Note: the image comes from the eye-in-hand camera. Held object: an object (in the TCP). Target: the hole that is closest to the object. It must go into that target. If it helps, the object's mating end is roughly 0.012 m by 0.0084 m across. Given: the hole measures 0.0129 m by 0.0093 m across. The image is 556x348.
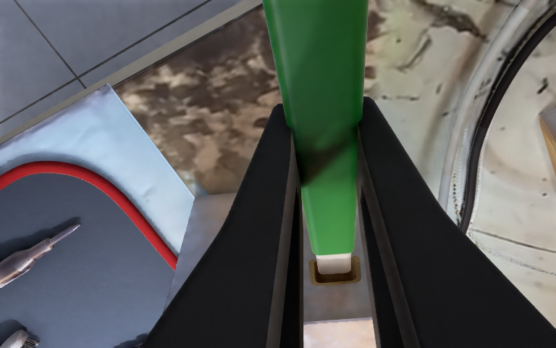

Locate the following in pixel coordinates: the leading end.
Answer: (334, 263)
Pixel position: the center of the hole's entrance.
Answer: (334, 270)
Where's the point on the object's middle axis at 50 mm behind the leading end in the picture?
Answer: (328, 182)
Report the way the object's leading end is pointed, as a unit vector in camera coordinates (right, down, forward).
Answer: [0.12, 0.50, 0.86]
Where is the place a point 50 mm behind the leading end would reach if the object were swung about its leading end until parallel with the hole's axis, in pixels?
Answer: (319, 112)
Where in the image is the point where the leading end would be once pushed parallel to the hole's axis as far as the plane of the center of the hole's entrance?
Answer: (334, 270)
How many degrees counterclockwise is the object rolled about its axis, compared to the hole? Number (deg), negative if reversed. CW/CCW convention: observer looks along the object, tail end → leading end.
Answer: -1
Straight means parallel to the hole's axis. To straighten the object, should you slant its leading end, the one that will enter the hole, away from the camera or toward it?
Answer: toward
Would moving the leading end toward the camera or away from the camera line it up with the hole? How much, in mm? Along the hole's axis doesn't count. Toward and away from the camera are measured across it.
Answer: toward, 0.1 mm
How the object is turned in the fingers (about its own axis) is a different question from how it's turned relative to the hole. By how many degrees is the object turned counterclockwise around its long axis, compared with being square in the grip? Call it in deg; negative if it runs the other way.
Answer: 1
